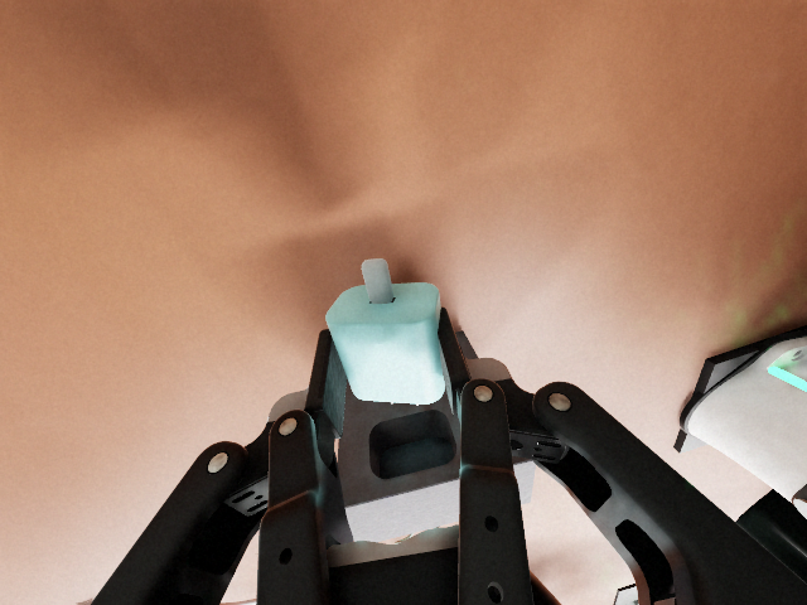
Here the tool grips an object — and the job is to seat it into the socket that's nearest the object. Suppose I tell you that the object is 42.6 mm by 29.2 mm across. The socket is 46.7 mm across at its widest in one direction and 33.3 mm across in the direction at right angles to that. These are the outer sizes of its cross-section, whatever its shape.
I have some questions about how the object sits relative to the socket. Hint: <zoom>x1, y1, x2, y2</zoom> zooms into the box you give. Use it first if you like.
<zoom>210, 170, 600, 560</zoom>
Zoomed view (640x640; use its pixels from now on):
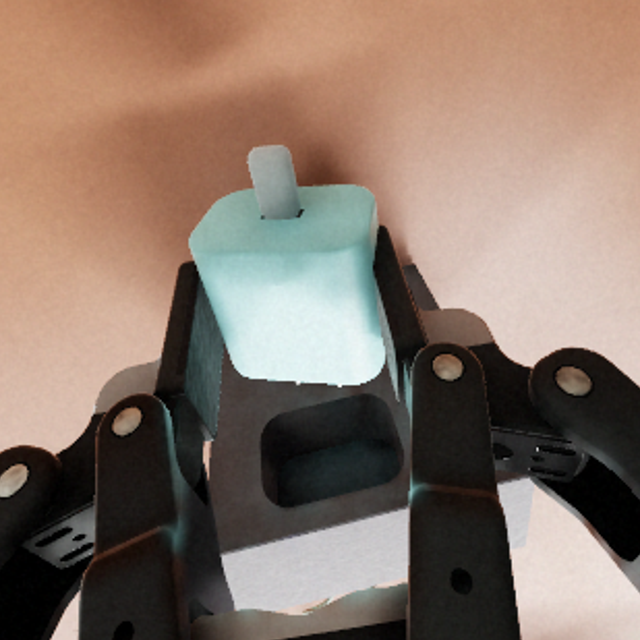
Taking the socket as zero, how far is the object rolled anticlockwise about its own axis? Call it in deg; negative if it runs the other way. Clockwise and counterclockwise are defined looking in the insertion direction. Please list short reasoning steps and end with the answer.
Across its leading end, its midline runs from (297, 376) to (343, 379)
Matched to the socket, that would run from (297, 383) to (343, 372)
So it's rolled about 21° clockwise
So: -21
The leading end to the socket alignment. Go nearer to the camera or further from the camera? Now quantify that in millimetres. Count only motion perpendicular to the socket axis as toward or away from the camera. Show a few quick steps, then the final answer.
Leading end at (320, 377), socket at (329, 445)
Gap along the axis ≈ 32.3 mm
Pushed straight in, it lands at (336, 441)
Its miss has a component of 1.9 px further from the camera
Scale that way ≈ 2.78 px/mm
Offset = 1.9 / 2.78 = 0.7 mm
So: 0.7 mm nearer
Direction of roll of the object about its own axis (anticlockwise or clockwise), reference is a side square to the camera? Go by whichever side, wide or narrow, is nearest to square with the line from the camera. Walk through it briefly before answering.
Across its leading end, its midline runs from (297, 376) to (343, 379)
Square to the camera, that would run from (297, 383) to (343, 371)
So it's rolled about 22° clockwise
So: clockwise
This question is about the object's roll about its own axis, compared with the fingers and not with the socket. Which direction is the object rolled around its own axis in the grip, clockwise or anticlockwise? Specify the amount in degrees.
16 degrees clockwise
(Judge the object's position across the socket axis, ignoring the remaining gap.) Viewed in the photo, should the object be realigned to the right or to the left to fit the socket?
Left
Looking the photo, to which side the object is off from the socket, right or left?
Right
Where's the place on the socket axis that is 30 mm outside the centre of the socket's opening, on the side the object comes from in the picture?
(313, 387)
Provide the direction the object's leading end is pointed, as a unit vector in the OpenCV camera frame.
[0.16, 0.85, 0.51]
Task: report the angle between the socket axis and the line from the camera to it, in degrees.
33
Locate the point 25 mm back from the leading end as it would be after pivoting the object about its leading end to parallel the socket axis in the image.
(305, 316)
